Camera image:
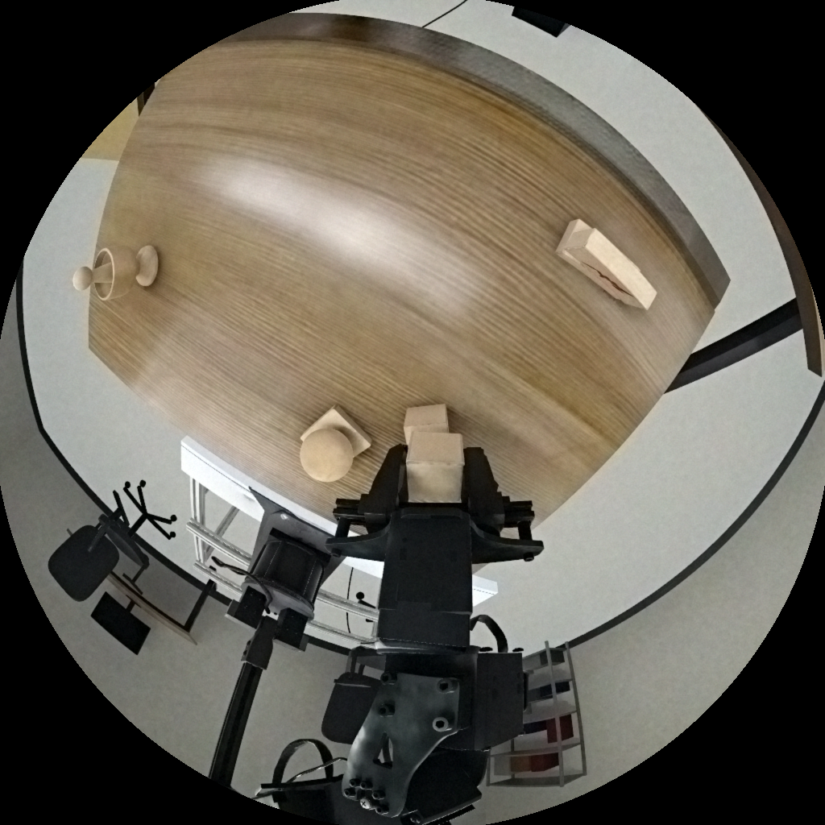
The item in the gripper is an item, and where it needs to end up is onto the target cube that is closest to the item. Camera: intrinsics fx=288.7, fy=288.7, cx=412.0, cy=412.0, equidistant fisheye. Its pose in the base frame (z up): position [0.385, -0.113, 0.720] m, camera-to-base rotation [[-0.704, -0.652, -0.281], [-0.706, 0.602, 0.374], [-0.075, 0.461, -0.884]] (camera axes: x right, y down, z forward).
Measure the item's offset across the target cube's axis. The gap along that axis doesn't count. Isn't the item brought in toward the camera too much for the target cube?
Yes
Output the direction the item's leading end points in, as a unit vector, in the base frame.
[0.01, -0.03, -1.00]
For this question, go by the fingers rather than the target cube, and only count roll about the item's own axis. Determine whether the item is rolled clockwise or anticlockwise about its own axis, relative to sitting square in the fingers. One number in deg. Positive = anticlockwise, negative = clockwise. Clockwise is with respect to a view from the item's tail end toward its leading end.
-4.0
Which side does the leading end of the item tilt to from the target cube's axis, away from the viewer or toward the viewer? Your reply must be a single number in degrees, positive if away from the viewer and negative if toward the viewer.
-1.3
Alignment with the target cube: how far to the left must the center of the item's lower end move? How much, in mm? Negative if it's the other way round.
5.6
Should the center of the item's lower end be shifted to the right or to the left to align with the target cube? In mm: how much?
5.6 mm left
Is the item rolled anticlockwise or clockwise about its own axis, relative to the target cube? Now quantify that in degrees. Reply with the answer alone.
10.7° clockwise
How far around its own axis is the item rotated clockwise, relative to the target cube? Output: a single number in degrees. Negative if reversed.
10.7
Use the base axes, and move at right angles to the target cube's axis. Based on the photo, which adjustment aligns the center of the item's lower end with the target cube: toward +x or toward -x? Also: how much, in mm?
0.6 mm -x
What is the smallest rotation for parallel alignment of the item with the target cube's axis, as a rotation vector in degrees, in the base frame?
[1, 0, 0]
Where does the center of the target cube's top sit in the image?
x=427, y=442
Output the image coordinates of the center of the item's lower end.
x=435, y=452
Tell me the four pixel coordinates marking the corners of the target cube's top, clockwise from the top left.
x=402, y=426, x=447, y=422, x=451, y=456, x=409, y=460
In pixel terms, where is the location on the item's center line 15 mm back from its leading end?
x=435, y=467
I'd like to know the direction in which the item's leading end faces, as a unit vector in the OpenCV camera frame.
[0.09, -0.48, 0.87]
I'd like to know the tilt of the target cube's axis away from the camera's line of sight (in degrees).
33.4
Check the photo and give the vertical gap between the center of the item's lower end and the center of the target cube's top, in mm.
21.1
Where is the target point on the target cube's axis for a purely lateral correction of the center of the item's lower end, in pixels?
x=426, y=460
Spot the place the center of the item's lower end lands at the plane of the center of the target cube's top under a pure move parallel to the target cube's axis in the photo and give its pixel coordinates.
x=435, y=434
